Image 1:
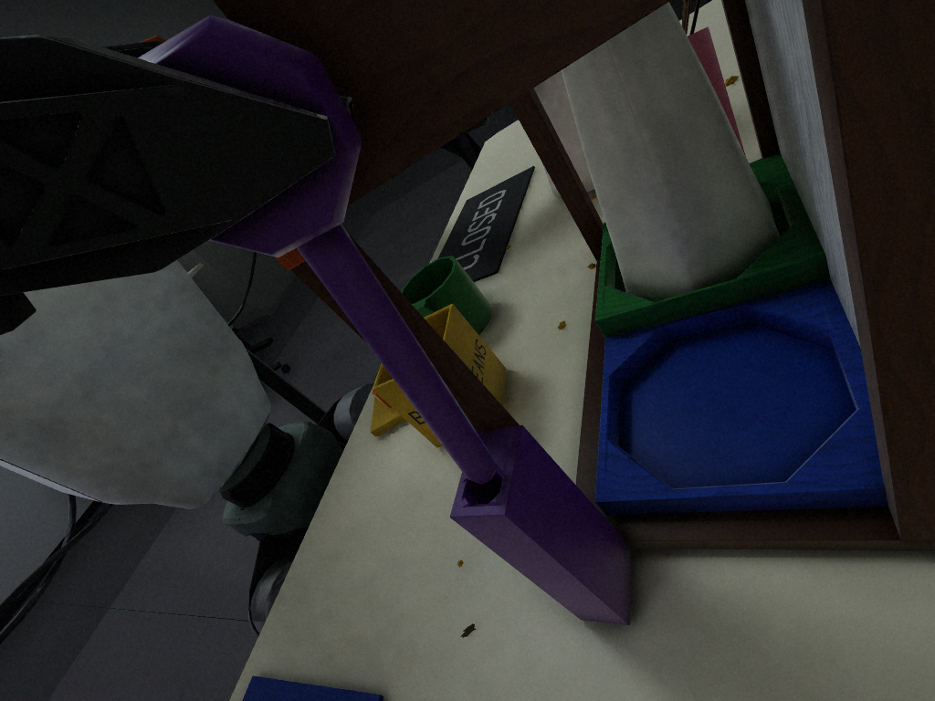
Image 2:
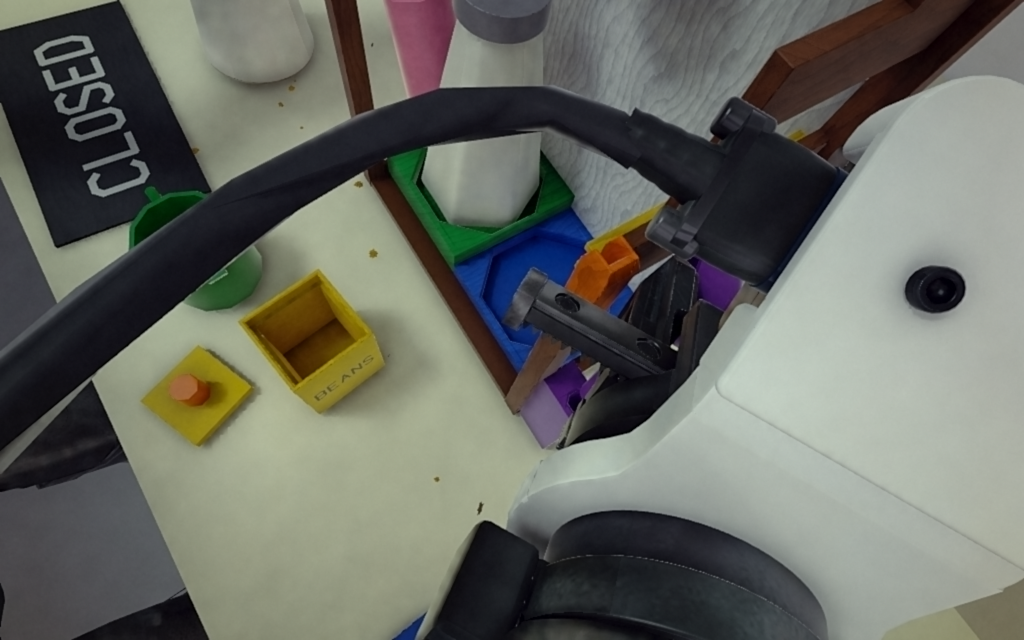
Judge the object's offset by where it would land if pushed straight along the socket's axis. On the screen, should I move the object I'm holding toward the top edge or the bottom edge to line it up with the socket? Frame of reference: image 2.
bottom
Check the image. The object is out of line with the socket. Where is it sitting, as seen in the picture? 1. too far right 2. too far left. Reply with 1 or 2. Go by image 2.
1
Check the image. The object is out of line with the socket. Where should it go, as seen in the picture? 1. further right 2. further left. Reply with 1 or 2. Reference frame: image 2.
2
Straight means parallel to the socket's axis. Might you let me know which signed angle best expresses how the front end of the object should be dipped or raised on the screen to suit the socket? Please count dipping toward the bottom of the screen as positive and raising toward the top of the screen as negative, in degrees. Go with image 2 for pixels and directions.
-8°
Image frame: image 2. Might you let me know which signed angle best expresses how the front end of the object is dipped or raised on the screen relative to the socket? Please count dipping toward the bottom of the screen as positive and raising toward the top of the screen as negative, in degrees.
+8°
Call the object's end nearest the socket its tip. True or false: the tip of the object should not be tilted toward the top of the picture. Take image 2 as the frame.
False
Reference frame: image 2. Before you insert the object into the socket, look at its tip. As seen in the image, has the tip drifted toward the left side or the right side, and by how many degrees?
The left side, 6 degrees
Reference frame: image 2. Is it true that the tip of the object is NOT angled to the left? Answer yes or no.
no
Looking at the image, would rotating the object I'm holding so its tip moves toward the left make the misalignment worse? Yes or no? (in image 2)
Yes
